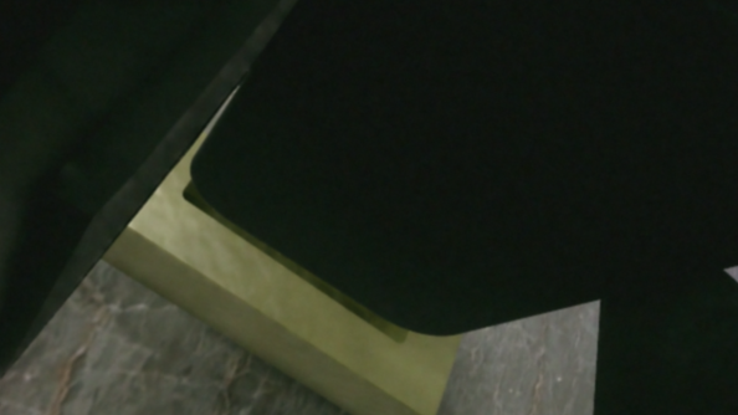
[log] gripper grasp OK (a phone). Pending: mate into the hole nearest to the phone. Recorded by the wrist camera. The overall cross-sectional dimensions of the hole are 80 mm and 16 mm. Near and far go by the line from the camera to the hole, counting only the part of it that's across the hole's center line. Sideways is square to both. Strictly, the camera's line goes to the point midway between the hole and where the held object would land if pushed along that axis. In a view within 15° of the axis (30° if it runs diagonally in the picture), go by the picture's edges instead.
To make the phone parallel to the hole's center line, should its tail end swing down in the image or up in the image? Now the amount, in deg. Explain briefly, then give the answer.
Leading end at (314, 253)
50 mm back along its center line: (430, 181)
If it were straight, that would be at (432, 185)
The difference has a component of 4.8 px up in the image
At about 5.38 px/mm, that's 4.8 / 5.38 = 0.9 mm
Its tail end leans asin(0.9 / 50) = 1° that way, so its leading end points down in the image
=> down, 1°
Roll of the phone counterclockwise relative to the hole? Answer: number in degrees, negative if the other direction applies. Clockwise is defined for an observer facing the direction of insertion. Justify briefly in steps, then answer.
Across its leading end, its midline runs from (216, 189) to (403, 310)
Matched to the hole, that would run from (218, 187) to (402, 313)
So it's rolled about 2° counterclockwise
=> +2
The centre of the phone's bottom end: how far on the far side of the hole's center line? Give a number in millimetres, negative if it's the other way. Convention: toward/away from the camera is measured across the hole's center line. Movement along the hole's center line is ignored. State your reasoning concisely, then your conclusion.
Leading end at (314, 253), hole at (309, 253)
Gap along the axis ≈ 21.5 mm
Pushed straight in, it lands at (282, 272)
Its miss has a component of 33.0 px closer to the camera
Scale that way ≈ 3.05 px/mm
Offset = 33.0 / 3.05 = 10.8 mm
=> -10.8
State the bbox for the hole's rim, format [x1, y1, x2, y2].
[179, 153, 420, 346]
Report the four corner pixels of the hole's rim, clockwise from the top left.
(209, 153), (420, 302), (402, 346), (179, 195)
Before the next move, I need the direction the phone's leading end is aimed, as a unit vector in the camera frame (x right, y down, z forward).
[-0.47, 0.31, 0.83]
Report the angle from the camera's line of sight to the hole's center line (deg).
30°
